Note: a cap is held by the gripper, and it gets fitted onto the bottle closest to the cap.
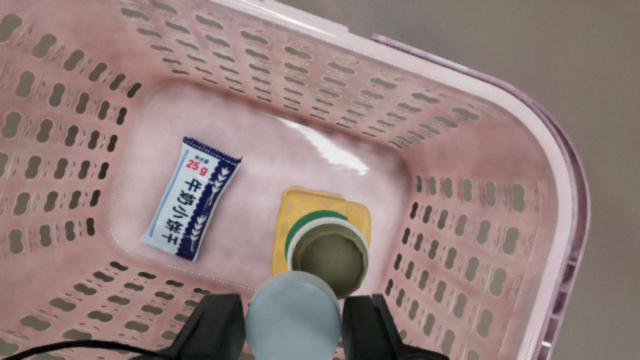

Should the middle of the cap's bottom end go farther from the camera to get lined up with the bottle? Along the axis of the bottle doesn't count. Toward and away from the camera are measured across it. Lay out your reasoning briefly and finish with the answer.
Leading end at (294, 316), bottle at (332, 265)
Gap along the axis ≈ 18.1 mm
Pushed straight on, it lands at (293, 302)
Its miss has a component of 26.5 px farther from the camera
Scale that way ≈ 2.12 px/mm
Offset = 26.5 / 2.12 = 12.5 mm
Answer: no
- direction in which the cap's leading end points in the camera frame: [-0.02, 0.01, 1.00]
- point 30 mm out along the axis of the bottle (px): (341, 284)
